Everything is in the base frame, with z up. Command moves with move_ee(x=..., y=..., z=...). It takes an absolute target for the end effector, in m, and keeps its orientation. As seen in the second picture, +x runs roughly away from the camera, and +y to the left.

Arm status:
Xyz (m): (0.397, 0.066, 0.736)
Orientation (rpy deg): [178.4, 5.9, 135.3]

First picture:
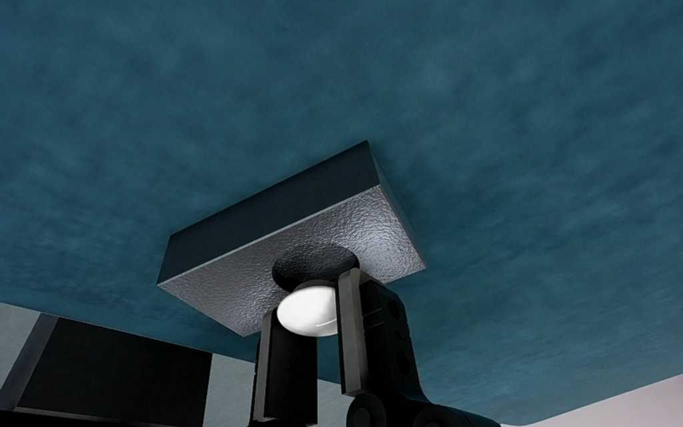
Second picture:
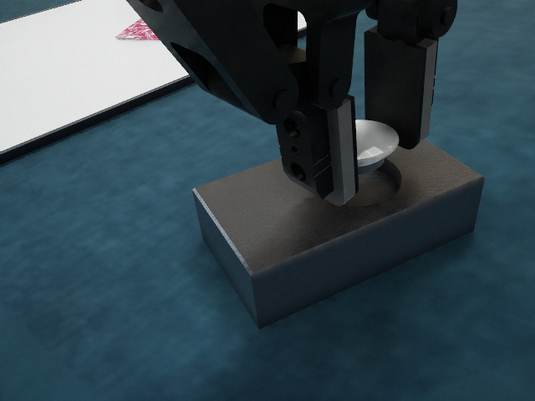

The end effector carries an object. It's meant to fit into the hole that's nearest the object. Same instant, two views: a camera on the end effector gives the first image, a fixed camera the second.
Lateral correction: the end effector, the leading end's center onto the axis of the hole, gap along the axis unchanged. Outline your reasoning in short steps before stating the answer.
Now at (0.397, 0.066, 0.736)
Move by (0.003, 0.000, 0.000)
x: 0.397 + 0.003 = 0.400
y: 0.066 + 0.000 = 0.066
z: 0.736 + 0.000 = 0.736
Answer: move_ee(x=0.400, y=0.066, z=0.736)
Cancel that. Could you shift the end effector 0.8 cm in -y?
move_ee(x=0.397, y=0.058, z=0.736)
